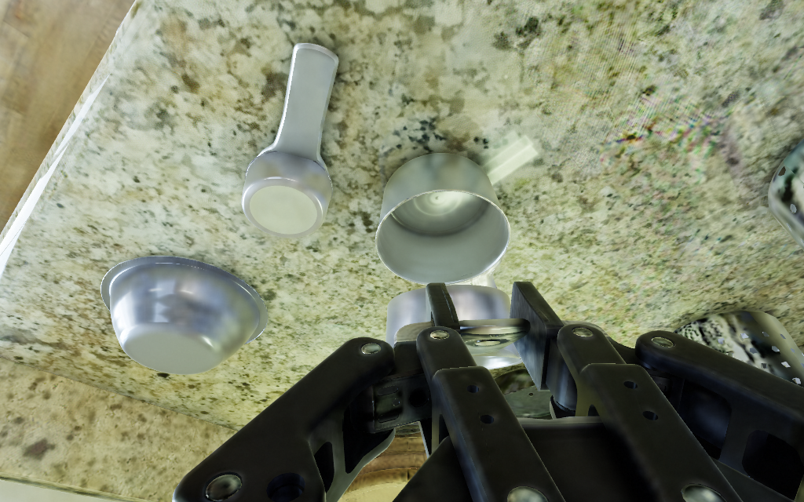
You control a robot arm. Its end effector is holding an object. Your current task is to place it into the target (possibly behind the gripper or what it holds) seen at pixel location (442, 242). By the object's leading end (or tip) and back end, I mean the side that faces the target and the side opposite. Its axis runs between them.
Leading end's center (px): [447, 300]
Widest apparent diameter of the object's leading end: 121 px
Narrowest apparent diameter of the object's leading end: 30 px
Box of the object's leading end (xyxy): [388, 283, 508, 314]
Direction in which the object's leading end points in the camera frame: [-0.04, -0.93, 0.35]
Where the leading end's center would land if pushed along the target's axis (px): [439, 233]
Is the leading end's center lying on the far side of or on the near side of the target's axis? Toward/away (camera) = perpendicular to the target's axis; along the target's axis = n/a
Near side
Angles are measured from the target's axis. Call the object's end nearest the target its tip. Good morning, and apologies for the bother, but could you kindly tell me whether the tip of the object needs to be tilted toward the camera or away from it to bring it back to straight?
Away
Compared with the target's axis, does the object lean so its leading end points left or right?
Right
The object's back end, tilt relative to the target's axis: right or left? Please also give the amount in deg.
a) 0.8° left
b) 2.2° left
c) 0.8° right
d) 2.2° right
b
